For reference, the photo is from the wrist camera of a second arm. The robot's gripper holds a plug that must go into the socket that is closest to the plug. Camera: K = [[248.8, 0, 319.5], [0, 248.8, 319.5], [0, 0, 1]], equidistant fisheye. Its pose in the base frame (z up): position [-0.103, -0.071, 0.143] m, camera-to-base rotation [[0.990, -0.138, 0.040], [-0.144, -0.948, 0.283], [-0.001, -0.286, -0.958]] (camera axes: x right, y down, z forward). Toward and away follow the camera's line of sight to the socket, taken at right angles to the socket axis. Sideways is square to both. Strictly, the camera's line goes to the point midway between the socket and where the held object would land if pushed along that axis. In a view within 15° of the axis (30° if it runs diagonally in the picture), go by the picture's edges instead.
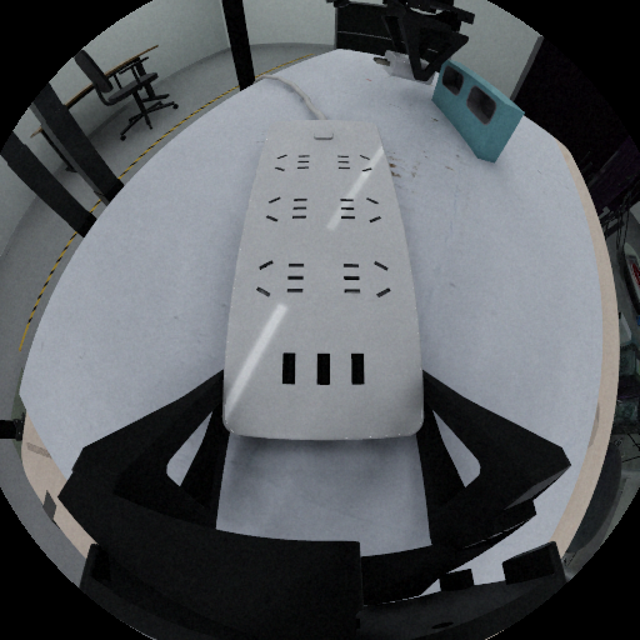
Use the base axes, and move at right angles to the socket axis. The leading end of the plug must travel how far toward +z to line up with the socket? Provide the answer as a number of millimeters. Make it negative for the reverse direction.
0
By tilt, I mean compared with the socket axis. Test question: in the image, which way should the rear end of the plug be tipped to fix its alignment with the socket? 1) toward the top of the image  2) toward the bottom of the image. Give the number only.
2
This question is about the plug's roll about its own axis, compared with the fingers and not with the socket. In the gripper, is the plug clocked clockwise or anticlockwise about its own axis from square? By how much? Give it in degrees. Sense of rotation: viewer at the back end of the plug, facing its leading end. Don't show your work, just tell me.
0 degrees
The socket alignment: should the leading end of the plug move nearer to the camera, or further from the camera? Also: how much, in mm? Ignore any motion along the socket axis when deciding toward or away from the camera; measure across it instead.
Can't tell exactly from this view: probably between 9 mm nearer and 5 mm further. I'd look again from closer, or from another side.
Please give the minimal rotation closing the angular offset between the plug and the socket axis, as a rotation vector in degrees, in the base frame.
[0, -4, 1]
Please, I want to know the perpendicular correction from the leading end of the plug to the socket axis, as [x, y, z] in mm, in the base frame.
[-0.5, -5.4, 0.1]
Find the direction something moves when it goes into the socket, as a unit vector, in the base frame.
[1.00, -0.09, 0.00]
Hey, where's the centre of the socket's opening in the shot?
[452, 79]
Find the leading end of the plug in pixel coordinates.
[427, 72]
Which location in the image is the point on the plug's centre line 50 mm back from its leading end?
[387, 62]
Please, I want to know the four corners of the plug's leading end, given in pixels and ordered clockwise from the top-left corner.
[423, 59], [438, 68], [431, 87], [418, 75]
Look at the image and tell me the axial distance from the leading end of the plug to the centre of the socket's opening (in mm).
31 mm
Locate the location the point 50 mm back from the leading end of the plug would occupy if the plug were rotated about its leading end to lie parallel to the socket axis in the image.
[386, 64]
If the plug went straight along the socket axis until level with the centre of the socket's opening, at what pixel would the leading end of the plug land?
[450, 78]
